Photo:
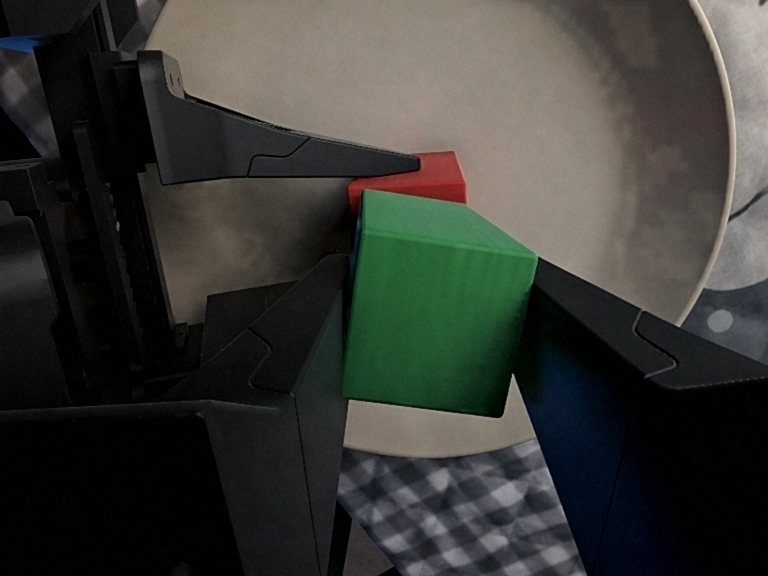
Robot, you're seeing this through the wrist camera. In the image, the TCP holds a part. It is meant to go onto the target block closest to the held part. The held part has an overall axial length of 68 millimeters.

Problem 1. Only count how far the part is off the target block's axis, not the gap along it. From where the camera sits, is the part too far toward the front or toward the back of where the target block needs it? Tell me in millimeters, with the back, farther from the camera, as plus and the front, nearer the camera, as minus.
+0.6 mm
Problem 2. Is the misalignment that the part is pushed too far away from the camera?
Yes
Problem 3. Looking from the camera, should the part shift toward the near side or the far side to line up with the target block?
Near side
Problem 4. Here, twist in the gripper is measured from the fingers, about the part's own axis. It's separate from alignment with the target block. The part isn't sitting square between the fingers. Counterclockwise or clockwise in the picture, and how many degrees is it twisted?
Clockwise, 11°
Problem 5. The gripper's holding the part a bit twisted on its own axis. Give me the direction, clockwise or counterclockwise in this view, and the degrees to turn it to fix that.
Counterclockwise, 11°
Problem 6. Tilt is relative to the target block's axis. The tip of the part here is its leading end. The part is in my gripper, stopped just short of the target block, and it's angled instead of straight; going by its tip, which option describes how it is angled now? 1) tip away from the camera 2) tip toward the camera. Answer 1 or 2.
1
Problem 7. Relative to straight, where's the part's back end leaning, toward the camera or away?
It's leaning toward the camera.
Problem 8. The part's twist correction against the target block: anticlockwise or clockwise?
The twist correction is anticlockwise.
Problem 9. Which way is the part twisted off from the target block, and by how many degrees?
Clockwise, 13°
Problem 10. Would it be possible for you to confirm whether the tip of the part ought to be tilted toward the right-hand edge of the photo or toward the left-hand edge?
It ought to be tilted toward the right-hand edge.
